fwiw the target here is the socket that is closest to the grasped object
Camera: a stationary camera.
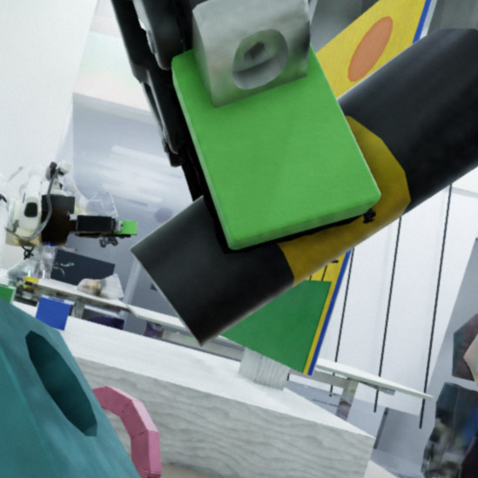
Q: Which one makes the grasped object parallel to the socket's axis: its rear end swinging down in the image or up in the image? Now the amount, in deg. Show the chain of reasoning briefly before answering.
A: Leading end at (163, 296)
50 mm back along its center line: (370, 154)
If it were straight, that would be at (371, 156)
The difference has a component of 2.7 px up in the image
At about 5.03 px/mm, that's 2.7 / 5.03 = 0.5 mm
Its rear end leans asin(0.5 / 50) = 1° that way, so its leading end points down in the image
Final answer: 1 degree down
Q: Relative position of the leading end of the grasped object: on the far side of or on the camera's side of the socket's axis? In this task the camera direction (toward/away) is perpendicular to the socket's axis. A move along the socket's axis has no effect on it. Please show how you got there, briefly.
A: Leading end at (163, 296), socket at (62, 381)
Gap along the axis ≈ 29.1 mm
Pushed straight in, it lands at (57, 367)
Its miss has a component of 3.8 px away from the camera
Scale that way ≈ 1.13 px/mm
Offset = 3.8 / 1.13 = 3.4 mm
Final answer: far side
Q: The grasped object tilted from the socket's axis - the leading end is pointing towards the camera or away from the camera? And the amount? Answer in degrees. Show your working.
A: If it were straight, the grasped object would be seen about 92° from end-on
It's seen about 91° from end-on
Its rear end leans 92 - 91 = 1° towards the camera, so its leading end points away from the camera
Final answer: 1 degree away
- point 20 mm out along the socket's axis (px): (137, 332)
